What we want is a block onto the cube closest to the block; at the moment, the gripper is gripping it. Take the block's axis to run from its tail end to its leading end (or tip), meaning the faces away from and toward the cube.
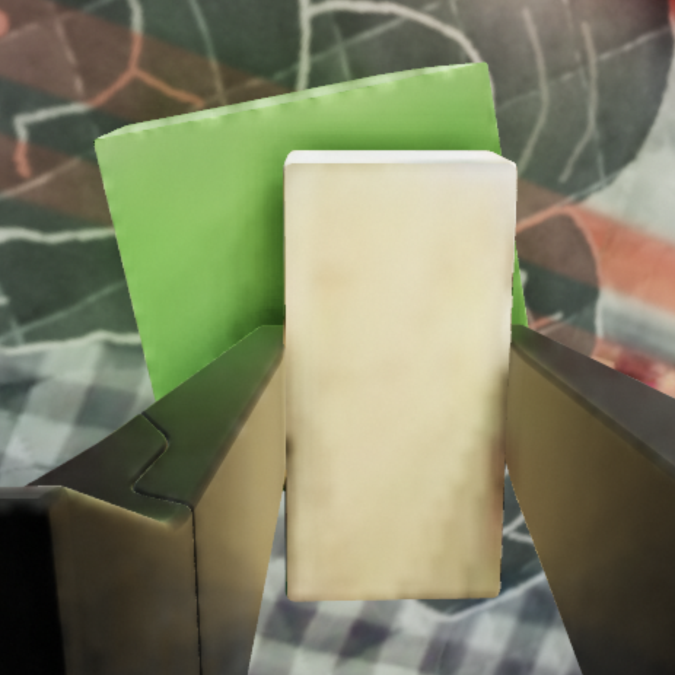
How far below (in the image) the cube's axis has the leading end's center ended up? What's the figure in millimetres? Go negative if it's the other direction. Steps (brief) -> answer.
Leading end at (388, 352), cube at (338, 289)
Gap along the axis ≈ 5.9 mm
Pushed straight on, it lands at (377, 340)
Its miss has a component of 53.7 px down in the image
Scale that way ≈ 6.26 px/mm
Offset = 53.7 / 6.26 = 8.6 mm
Final answer: 8.6
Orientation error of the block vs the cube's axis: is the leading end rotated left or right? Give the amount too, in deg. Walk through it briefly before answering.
Leading end at (388, 352)
10 mm back along its center line: (394, 380)
If it were straight, that would be at (408, 376)
The difference has a component of 13.5 px left
At about 7.06 px/mm, that's 13.5 / 7.06 = 1.9 mm
Its tail end leans asin(1.9 / 10) = 11° that way, so its leading end points right
Final answer: Right, 11 deg
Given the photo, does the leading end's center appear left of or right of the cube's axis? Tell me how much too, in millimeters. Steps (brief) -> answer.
Leading end at (388, 352), cube at (338, 289)
Gap along the axis ≈ 5.9 mm
Pushed straight on, it lands at (377, 340)
Its miss has a component of 39.6 px right
Scale that way ≈ 6.25 px/mm
Offset = 39.6 / 6.25 = 6.3 mm
Final answer: Right, 6.3 mm
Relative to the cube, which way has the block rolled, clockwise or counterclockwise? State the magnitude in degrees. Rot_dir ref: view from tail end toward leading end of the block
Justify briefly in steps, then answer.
Across its leading end, its midline runs from (288, 353) to (487, 352)
Matched to the cube, that would run from (290, 371) to (486, 334)
So it's rolled about 11° clockwise
Final answer: Clockwise, 11 deg
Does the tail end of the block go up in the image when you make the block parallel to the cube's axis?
Yes
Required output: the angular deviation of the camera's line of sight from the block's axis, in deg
22 deg
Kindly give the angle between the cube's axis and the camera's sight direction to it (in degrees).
19 deg
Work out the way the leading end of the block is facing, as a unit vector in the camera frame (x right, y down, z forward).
[-0.03, -0.15, 0.99]
